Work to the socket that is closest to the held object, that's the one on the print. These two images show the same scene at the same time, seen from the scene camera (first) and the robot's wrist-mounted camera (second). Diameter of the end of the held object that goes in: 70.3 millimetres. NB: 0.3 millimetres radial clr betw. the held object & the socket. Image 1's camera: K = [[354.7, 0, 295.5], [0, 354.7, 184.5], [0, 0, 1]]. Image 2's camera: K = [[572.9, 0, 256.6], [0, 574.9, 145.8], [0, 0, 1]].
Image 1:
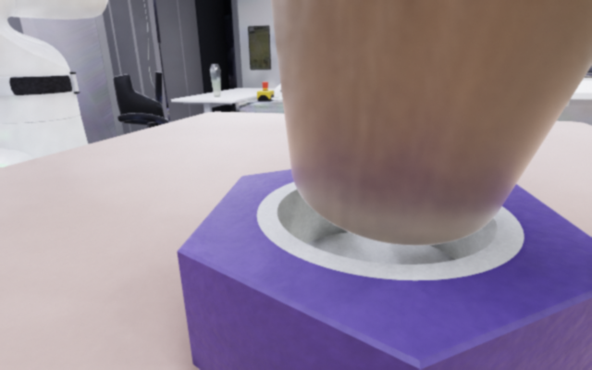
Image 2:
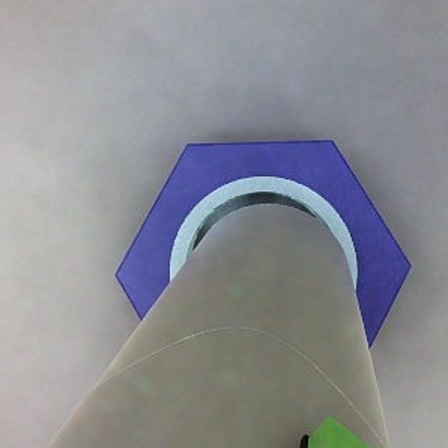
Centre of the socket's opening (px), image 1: (380, 208)
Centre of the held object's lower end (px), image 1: (391, 170)
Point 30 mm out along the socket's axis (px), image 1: (386, 121)
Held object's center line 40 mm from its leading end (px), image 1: (416, 50)
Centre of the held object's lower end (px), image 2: (271, 275)
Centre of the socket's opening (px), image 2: (263, 270)
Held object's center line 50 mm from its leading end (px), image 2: (257, 343)
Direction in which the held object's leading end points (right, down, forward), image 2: [0.12, -0.25, 0.96]
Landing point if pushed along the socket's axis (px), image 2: (270, 271)
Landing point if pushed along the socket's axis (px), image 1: (388, 207)
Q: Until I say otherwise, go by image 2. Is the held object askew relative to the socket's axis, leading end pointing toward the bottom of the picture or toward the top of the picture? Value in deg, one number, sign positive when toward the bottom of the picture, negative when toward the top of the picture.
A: -20
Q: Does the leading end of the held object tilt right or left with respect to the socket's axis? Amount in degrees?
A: Right, 8 deg
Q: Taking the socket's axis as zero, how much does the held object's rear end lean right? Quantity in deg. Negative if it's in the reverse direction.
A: -8
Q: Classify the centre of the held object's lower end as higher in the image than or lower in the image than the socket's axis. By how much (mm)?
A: Lower, 1 mm
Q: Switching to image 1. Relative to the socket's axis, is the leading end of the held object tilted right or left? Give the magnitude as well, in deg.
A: Left, 5 deg
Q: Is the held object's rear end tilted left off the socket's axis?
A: No
